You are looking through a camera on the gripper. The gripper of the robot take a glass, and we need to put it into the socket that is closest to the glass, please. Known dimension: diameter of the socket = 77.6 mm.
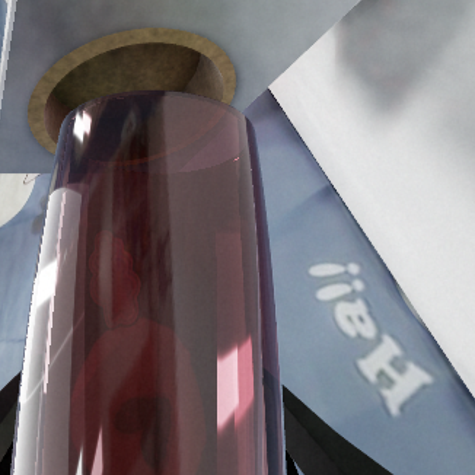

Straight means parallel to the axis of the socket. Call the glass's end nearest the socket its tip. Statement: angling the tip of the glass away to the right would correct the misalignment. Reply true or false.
false
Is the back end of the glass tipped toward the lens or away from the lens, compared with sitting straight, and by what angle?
Away from the lens, 4°
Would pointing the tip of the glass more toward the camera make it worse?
Yes
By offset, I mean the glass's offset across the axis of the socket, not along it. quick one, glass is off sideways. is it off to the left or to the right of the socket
to the right
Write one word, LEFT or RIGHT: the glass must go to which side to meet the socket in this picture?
LEFT
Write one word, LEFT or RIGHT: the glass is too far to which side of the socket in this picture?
RIGHT
